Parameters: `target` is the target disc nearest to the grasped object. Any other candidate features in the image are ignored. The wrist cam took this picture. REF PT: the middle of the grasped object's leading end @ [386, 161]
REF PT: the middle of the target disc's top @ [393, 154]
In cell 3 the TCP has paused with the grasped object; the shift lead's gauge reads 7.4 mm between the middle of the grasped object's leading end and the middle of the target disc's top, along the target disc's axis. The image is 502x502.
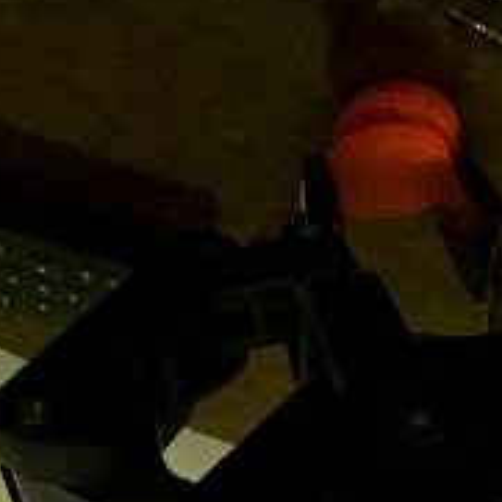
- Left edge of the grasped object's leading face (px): [322, 166]
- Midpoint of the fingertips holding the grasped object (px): [384, 188]
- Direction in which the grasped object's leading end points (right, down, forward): [-0.04, -0.77, 0.64]
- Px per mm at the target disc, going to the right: 3.8
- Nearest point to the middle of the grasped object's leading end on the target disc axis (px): [391, 173]
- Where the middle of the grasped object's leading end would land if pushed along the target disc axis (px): [387, 143]

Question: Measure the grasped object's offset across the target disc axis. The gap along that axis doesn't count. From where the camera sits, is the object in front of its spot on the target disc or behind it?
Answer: in front

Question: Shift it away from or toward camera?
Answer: Away

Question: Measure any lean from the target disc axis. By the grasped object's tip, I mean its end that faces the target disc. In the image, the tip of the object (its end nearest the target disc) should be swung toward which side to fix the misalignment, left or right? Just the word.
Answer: right

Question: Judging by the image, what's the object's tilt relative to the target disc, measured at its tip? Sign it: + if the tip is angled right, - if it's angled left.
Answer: -9°

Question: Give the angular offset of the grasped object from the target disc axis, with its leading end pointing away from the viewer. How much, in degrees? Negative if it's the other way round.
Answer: -14

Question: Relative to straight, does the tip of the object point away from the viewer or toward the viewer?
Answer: toward
